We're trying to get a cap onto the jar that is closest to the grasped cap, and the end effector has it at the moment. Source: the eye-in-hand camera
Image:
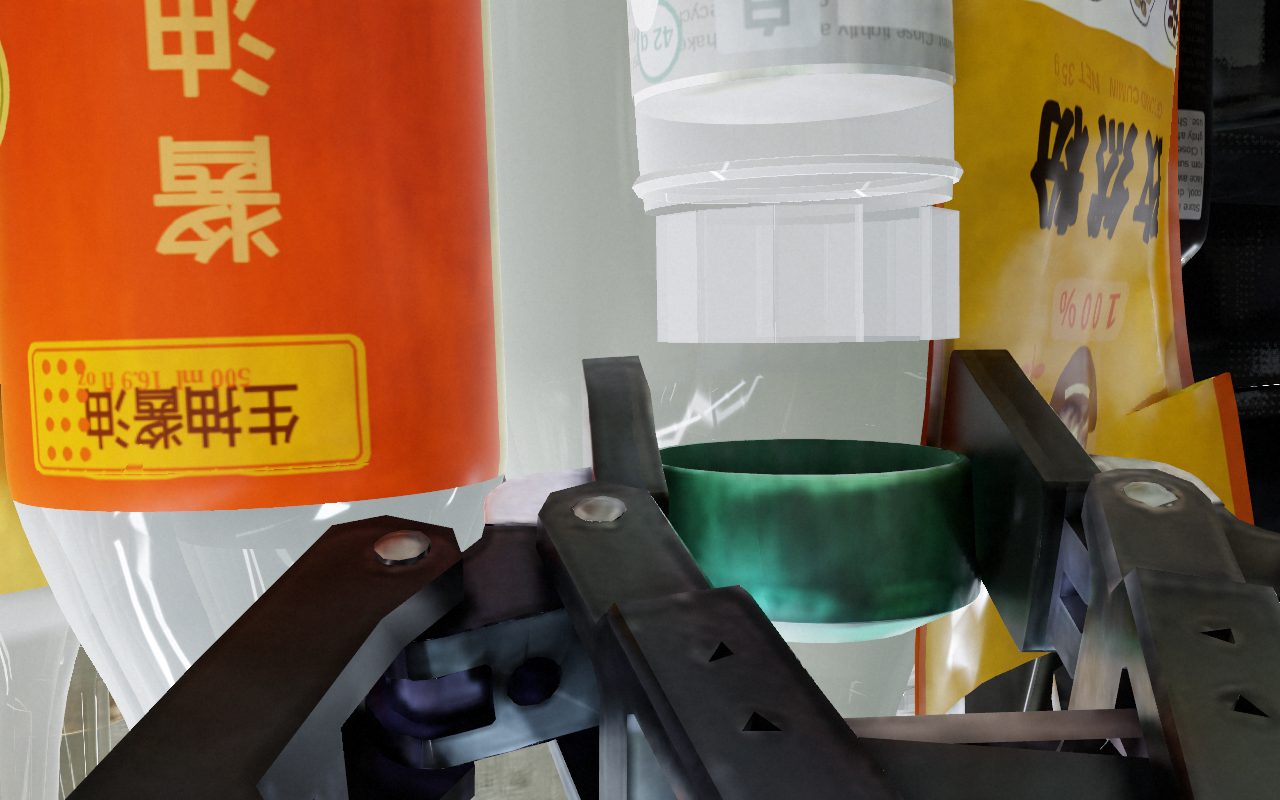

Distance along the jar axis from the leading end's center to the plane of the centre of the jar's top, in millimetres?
13.9 mm

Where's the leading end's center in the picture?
(801, 454)

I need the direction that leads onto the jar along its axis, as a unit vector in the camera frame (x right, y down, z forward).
[-0.02, -1.00, -0.06]

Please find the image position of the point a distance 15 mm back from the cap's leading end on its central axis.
(801, 576)

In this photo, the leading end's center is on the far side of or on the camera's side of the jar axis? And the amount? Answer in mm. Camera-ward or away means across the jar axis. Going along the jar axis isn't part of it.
Hard to tell from this view: somewhere between 13.0 mm to the camera's side and 8.0 mm to the far side. I'd look again from closer, or from another side.

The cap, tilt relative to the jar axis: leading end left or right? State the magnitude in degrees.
Right, 1°

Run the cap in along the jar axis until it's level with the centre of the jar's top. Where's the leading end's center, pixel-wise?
(799, 340)

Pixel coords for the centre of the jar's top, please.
(803, 340)
